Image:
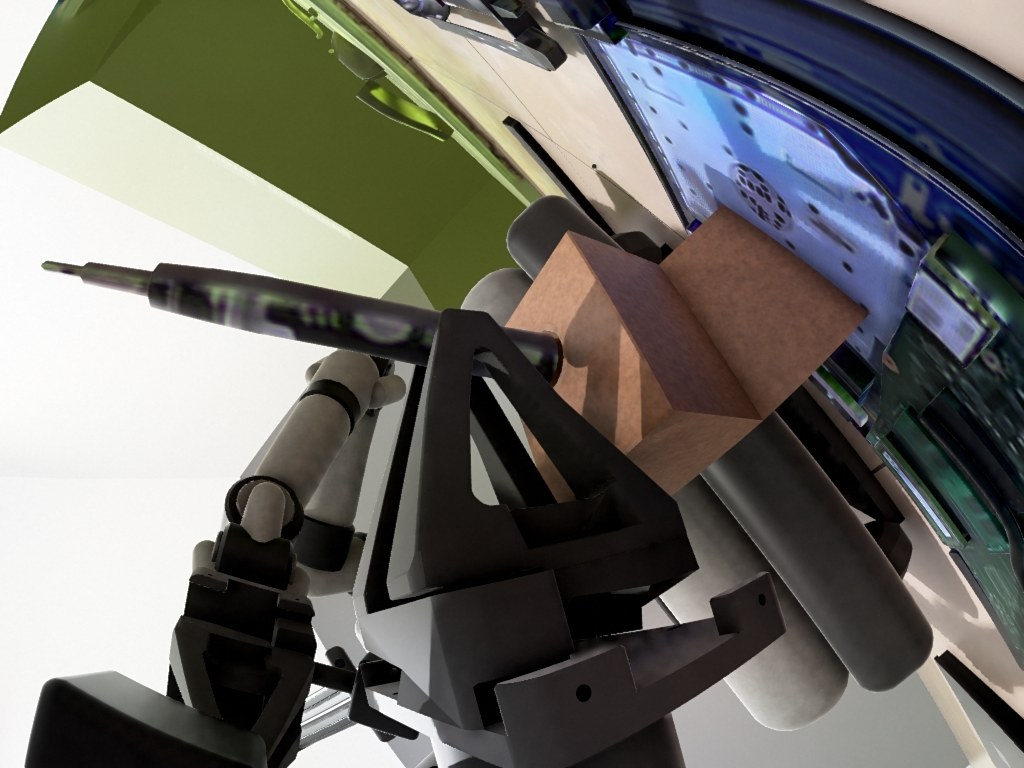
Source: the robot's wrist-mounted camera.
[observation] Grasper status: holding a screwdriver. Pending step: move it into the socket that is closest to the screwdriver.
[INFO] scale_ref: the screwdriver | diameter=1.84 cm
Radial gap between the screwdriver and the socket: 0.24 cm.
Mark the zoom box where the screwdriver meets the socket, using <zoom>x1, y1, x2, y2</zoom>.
<zoom>260, 200, 630, 570</zoom>
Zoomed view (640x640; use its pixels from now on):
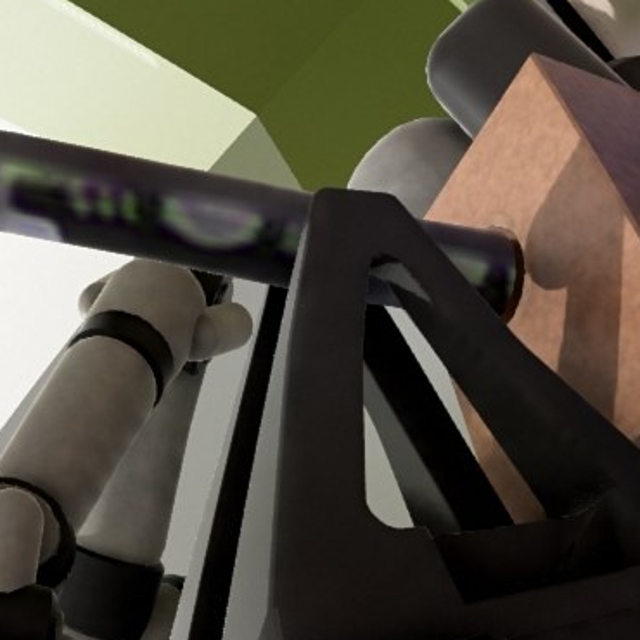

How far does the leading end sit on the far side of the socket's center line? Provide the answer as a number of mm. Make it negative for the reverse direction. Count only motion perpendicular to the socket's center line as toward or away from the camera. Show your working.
Leading end at (494, 281), socket at (489, 280)
Gap along the axis ≈ 8.2 mm
Pushed straight in, it lands at (529, 287)
Its miss has a component of 40.0 px to the near side
Scale that way ≈ 2.97 px/mm
Offset = 40.0 / 2.97 = 13.5 mm
So: -13.5

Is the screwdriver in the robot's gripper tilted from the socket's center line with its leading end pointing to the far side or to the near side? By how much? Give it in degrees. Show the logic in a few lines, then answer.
If it were straight, the screwdriver would be seen about 55° from end-on
It's seen about 59° from end-on
Its tail end leans 59 - 55 = 4° to the far side, so its leading end points to the near side
So: Near side, 4°

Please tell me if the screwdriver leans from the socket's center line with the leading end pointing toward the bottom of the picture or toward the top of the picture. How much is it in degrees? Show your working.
Leading end at (494, 281)
50 mm back along its center line: (232, 227)
If it were straight, that would be at (235, 240)
The difference has a component of 12.8 px toward the top of the picture
At about 6.29 px/mm, that's 12.8 / 6.29 = 2.0 mm
Its tail end leans asin(2.0 / 50) = 2° that way, so its leading end points toward the bottom of the picture
So: Down, 2°

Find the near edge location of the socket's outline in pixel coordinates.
(524, 286)

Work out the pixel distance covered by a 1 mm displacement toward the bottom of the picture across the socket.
4.9

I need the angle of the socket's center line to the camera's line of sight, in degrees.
55°

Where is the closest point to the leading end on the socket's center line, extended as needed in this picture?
(456, 275)

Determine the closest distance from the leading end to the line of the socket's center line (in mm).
13.5 mm
